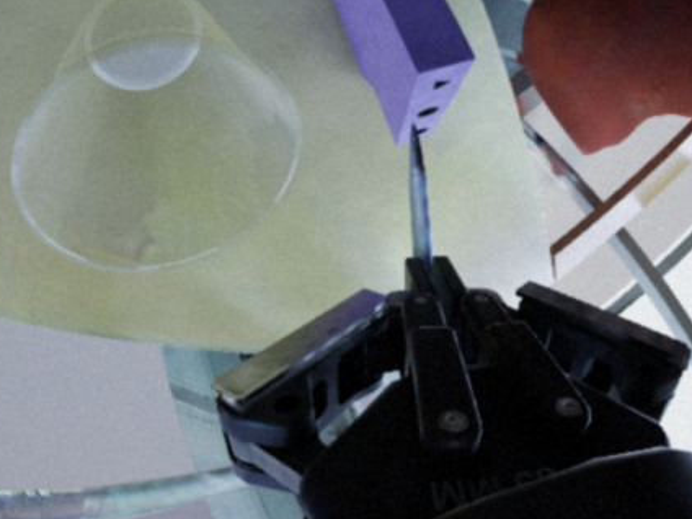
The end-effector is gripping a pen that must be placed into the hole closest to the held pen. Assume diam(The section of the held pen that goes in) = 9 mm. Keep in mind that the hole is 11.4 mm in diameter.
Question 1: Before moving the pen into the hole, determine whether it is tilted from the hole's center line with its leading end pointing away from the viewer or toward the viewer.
away
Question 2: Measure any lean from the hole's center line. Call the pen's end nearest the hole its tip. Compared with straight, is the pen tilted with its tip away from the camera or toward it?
It's tilted with its tip away from the camera.
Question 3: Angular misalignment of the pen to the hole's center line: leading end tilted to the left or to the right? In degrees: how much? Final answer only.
right, 14 deg
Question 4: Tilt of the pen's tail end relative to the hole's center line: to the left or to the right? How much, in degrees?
left, 14 deg
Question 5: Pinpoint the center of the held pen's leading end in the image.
(412, 122)
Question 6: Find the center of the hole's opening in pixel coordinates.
(428, 112)
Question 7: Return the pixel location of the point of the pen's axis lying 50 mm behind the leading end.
(420, 219)
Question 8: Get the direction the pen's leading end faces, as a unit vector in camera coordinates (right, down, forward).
[-0.01, -0.98, 0.21]
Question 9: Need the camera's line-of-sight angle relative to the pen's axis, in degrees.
60 deg
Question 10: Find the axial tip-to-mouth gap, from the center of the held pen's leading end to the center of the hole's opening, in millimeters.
3 mm
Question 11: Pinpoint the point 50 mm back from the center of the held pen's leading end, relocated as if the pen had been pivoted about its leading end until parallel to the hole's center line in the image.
(448, 217)
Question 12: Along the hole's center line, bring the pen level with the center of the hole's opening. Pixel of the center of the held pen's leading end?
(410, 117)
